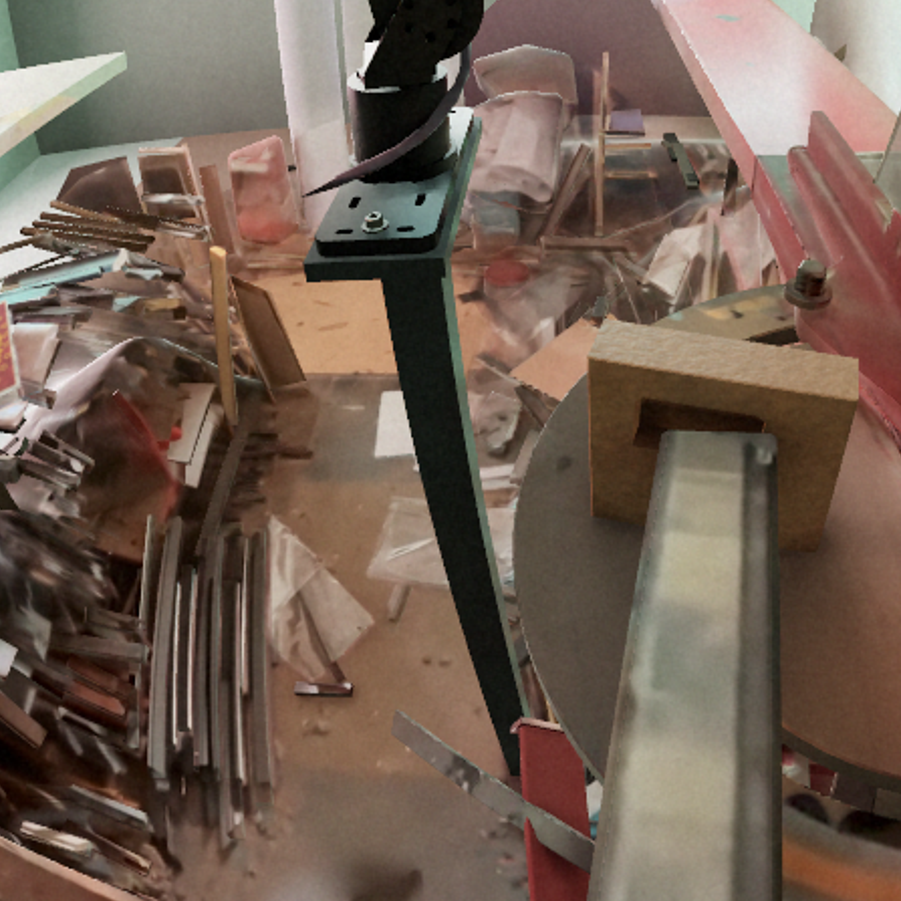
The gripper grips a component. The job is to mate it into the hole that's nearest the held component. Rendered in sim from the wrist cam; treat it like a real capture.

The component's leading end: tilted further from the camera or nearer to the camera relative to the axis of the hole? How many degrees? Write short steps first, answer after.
Leading end at (717, 452)
50 mm back along its center line: (720, 572)
If it were straight, that would be at (691, 579)
The difference has a component of 10.4 px nearer to the camera
At about 2.22 px/mm, that's 10.4 / 2.22 = 4.7 mm
Its rear end leans asin(4.7 / 50) = 5° that way, so its leading end points further from the camera
Final answer: 5° further

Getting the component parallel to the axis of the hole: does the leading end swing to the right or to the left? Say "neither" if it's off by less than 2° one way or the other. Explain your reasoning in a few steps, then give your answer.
Leading end at (717, 452)
50 mm back along its center line: (720, 572)
If it were straight, that would be at (691, 579)
The difference has a component of 26.8 px to the right
At about 3.78 px/mm, that's 26.8 / 3.78 = 7.1 mm
Its rear end leans asin(7.1 / 50) = 8° that way, so its leading end points to the left
Final answer: right

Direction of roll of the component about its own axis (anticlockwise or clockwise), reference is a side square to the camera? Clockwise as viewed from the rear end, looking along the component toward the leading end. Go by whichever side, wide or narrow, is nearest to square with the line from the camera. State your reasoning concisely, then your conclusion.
Across its leading end, its midline runs from (659, 450) to (774, 453)
Square to the camera, that would run from (660, 453) to (774, 450)
So it's rolled about 4° clockwise
Final answer: clockwise

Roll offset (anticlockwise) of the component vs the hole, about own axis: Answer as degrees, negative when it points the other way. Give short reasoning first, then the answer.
Across its leading end, its midline runs from (659, 450) to (774, 453)
Matched to the hole, that would run from (659, 448) to (774, 455)
So it's rolled about 2° anticlockwise
Final answer: 2

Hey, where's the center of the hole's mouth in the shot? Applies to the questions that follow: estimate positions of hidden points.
(697, 432)

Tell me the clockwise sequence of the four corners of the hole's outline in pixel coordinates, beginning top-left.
(633, 395), (766, 417), (757, 466), (632, 445)

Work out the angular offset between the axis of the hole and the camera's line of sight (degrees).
43

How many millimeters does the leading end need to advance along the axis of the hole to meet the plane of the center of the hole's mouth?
5.4 mm

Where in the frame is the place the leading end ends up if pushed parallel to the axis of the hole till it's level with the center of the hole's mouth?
(719, 440)
